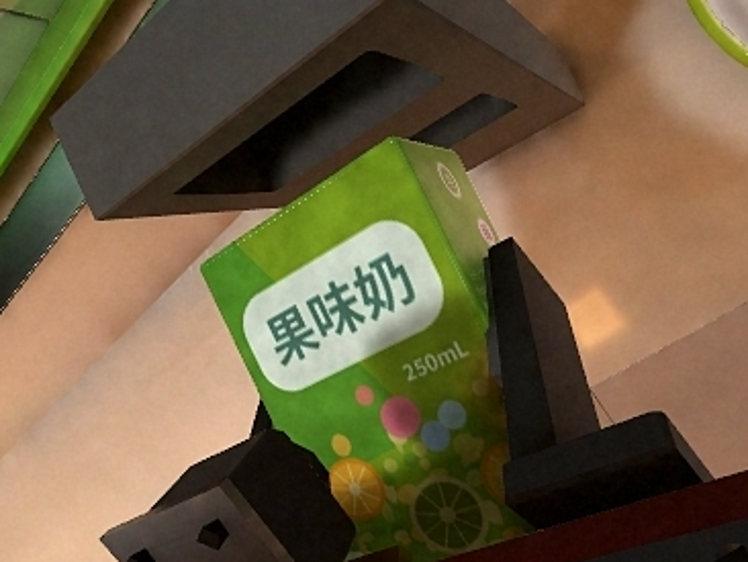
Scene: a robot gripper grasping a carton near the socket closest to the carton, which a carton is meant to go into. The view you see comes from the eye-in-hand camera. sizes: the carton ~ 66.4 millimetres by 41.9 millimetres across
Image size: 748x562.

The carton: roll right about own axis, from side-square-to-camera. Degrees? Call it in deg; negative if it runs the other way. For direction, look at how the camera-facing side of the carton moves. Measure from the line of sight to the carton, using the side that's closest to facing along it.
-27.7
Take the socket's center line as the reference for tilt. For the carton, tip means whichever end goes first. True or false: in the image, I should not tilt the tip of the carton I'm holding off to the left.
True
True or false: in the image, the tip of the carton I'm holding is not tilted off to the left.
False
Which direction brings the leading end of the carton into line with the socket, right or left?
Right
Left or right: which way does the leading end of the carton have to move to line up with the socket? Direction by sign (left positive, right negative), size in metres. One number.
-0.003
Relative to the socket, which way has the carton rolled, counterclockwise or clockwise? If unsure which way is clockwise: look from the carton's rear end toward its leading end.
Clockwise
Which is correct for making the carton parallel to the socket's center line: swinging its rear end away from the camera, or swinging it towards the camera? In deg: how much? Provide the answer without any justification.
1.9 deg away
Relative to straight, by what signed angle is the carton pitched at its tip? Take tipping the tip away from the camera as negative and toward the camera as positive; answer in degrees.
-1.9°
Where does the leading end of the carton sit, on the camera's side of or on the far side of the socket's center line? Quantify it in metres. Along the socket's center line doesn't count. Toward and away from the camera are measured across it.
0.004 m to the far side
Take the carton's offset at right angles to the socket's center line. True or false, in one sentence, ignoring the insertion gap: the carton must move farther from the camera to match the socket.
False, it must not move farther from the camera.
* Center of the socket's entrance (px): (312, 135)
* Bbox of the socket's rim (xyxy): [169, 47, 449, 196]
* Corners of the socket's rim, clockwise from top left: (169, 196), (371, 47), (449, 77), (273, 192)
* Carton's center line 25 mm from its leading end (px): (369, 287)
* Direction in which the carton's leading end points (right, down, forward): [-0.44, -0.90, 0.03]
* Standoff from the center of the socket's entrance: 0.017 m
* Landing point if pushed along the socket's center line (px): (302, 146)
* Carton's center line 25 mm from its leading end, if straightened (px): (367, 289)
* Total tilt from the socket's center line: 2.4 deg
